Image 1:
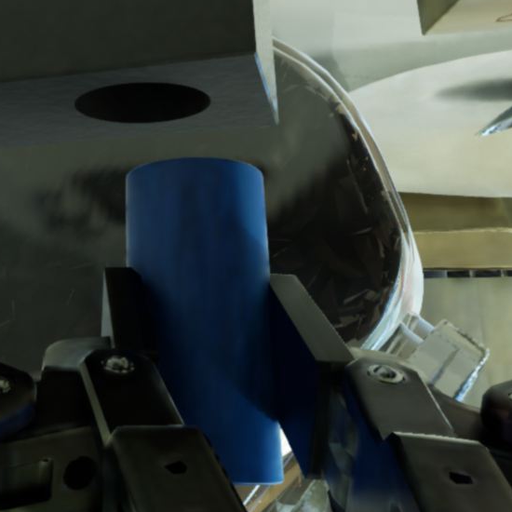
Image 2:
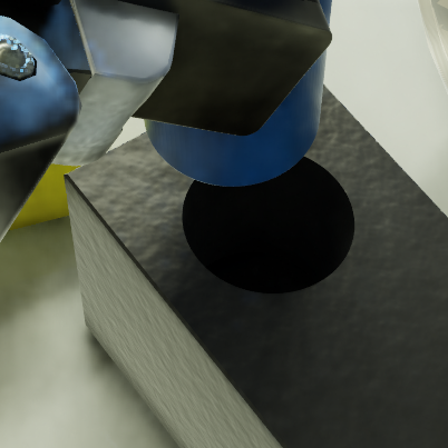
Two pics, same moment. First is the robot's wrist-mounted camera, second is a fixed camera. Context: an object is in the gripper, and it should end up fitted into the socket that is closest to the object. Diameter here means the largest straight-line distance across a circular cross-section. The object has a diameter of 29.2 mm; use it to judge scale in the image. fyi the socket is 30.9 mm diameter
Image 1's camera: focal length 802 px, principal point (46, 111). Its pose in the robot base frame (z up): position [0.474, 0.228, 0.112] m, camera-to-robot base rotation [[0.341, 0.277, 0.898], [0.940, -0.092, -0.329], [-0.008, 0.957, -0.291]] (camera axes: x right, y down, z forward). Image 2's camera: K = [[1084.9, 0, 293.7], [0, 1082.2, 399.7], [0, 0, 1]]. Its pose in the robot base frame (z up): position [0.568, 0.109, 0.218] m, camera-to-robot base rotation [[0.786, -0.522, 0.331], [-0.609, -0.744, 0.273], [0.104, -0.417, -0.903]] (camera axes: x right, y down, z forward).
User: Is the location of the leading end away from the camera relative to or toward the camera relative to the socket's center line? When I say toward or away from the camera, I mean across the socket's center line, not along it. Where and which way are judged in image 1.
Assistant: Toward
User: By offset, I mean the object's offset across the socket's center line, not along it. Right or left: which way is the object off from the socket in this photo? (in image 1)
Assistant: It's off to the right.
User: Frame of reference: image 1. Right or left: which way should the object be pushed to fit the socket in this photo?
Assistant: It should be pushed to the left.
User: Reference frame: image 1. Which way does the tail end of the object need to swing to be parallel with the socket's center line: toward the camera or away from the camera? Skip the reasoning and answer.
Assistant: Away
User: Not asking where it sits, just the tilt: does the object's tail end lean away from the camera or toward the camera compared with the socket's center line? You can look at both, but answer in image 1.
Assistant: Toward
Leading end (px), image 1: (193, 176)
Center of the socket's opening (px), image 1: (142, 104)
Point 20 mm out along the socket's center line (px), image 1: (144, 190)
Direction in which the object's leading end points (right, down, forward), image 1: [0.03, -0.93, 0.36]
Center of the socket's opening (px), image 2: (269, 218)
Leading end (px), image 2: (232, 113)
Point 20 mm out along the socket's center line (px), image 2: (279, 148)
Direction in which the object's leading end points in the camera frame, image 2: [-0.04, 0.38, 0.92]
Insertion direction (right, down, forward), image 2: [-0.10, 0.42, 0.90]
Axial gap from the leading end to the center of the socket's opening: 1.8 cm
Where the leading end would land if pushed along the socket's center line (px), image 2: (226, 178)
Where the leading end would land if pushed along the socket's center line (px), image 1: (189, 98)
